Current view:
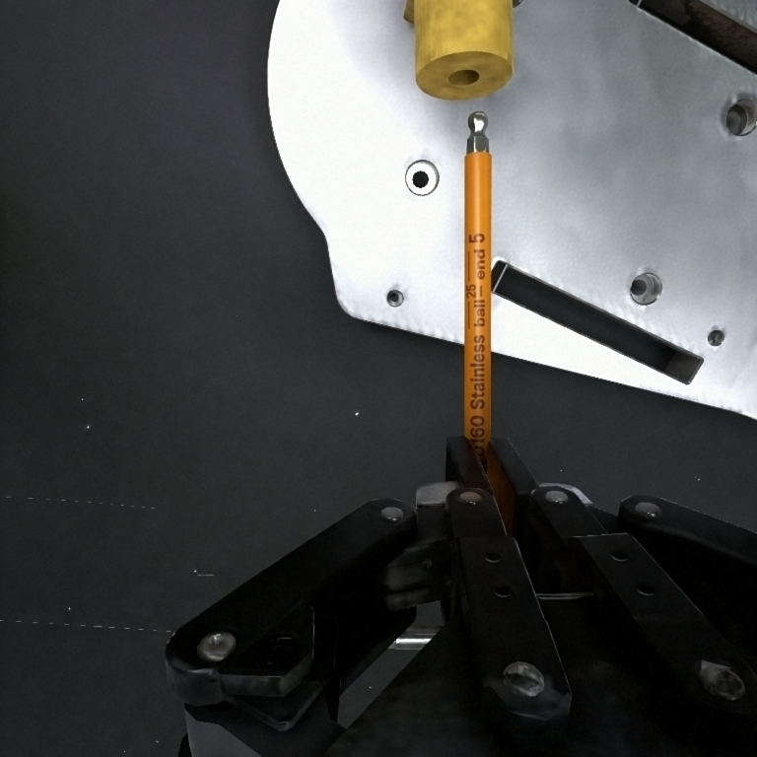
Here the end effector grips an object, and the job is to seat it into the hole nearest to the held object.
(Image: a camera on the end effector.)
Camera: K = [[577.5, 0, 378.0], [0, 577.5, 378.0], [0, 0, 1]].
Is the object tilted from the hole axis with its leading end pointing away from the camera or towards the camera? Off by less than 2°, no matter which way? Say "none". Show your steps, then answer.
Leading end at (478,113)
50 mm back along its center line: (477,289)
If it were straight, that would be at (481,288)
The difference has a component of 1.8 px away from the camera
At about 0.5 px/mm, that's 1.8 / 0.5 = 3.6 mm
Its back end leans asin(3.6 / 50) = 4° that way, so its leading end points towards the camera
Answer: Towards

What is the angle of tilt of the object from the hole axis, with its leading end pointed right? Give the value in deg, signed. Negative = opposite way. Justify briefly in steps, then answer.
Leading end at (478,113)
50 mm back along its center line: (477,289)
If it were straight, that would be at (481,288)
The difference has a component of 3.1 px left
At about 3.5 px/mm, that's 3.1 / 3.5 = 0.9 mm
Its back end leans asin(0.9 / 50) = 1° that way, so its leading end points right
Answer: 1

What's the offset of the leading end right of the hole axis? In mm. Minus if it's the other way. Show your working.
Leading end at (478,113), hole at (463,77)
Gap along the axis ≈ 10.6 mm
Pushed straight in, it lands at (477,76)
Its miss has a component of 13.4 px right
Scale that way ≈ 3.55 px/mm
Offset = 13.4 / 3.55 = 3.8 mm
Answer: 3.8

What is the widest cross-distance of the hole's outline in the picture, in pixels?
31 px

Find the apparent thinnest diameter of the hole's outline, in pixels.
15 px

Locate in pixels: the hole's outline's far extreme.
(464,85)

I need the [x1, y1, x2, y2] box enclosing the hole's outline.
[448, 69, 479, 85]

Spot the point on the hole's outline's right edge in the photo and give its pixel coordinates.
(479,76)

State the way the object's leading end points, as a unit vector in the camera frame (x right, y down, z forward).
[-0.01, -1.00, -0.08]

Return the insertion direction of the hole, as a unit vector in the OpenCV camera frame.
[-0.02, -1.00, -0.01]

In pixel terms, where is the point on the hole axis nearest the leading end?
(464,114)

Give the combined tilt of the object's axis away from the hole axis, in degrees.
4°
